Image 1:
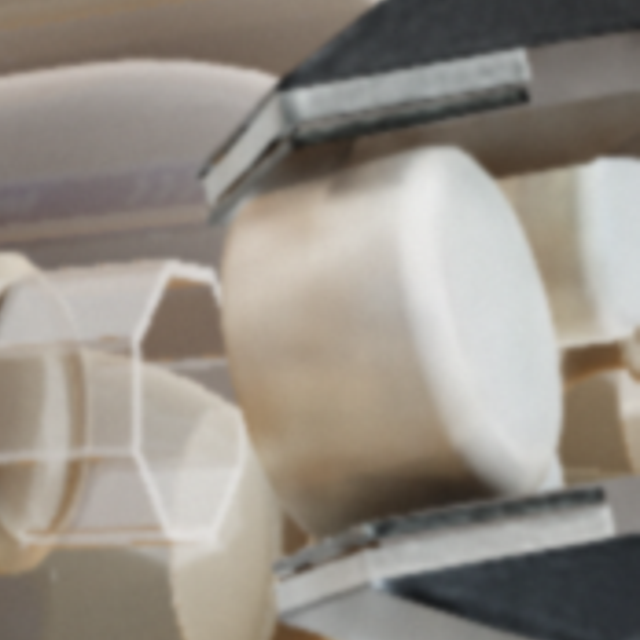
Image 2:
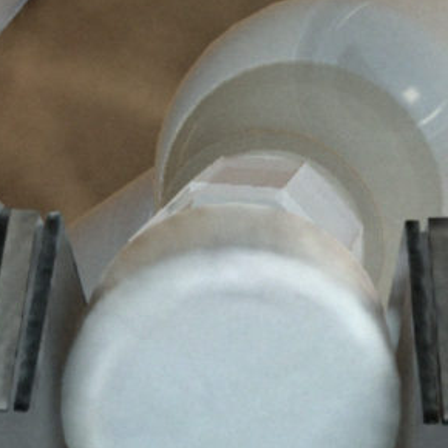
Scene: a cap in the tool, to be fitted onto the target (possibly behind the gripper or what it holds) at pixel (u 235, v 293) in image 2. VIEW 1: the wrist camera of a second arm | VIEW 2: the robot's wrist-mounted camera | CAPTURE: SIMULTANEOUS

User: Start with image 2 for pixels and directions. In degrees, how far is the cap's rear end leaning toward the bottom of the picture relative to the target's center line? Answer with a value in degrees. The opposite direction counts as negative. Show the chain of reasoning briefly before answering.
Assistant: Leading end at (235, 349)
10 mm back along its center line: (231, 386)
If it were straight, that would be at (211, 387)
The difference has a component of 1.9 px toward the top of the picture
At about 9.36 px/mm, that's 1.9 / 9.36 = 0.2 mm
Its rear end leans asin(0.2 / 10) = 1° that way, so its leading end points toward the bottom of the picture
Answer: -1
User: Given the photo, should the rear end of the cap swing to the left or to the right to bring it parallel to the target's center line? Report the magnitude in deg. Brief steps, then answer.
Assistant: Leading end at (235, 349)
10 mm back along its center line: (231, 386)
If it were straight, that would be at (211, 387)
The difference has a component of 19.4 px to the right
At about 10.01 px/mm, that's 19.4 / 10.01 = 1.9 mm
Its rear end leans asin(1.9 / 10) = 11° that way, so its leading end points to the left
Answer: 11 degrees left
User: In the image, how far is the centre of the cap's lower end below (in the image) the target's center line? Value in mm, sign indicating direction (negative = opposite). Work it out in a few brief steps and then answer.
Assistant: Leading end at (235, 349), target at (235, 293)
Gap along the axis ≈ 8.9 mm
Pushed straight on, it lands at (253, 321)
Its miss has a component of 25.8 px toward the bottom of the picture
Scale that way ≈ 8.26 px/mm
Offset = 25.8 / 8.26 = 3.1 mm
Answer: 3.1
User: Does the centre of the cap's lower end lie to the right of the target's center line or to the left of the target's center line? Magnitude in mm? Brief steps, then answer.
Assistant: Leading end at (235, 349), target at (235, 293)
Gap along the axis ≈ 8.9 mm
Pushed straight on, it lands at (253, 321)
Its miss has a component of 18.4 px to the right
Scale that way ≈ 8.59 px/mm
Offset = 18.4 / 8.59 = 2.1 mm
Answer: 2.1 mm right
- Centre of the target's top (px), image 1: (191, 402)
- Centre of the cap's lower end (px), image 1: (300, 373)
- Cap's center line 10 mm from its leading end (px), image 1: (409, 343)
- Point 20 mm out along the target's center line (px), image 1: (413, 388)
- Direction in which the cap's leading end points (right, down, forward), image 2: [0.03, -0.35, 0.94]
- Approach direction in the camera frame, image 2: [0.23, -0.36, 0.90]
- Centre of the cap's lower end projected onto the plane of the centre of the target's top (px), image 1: (204, 380)
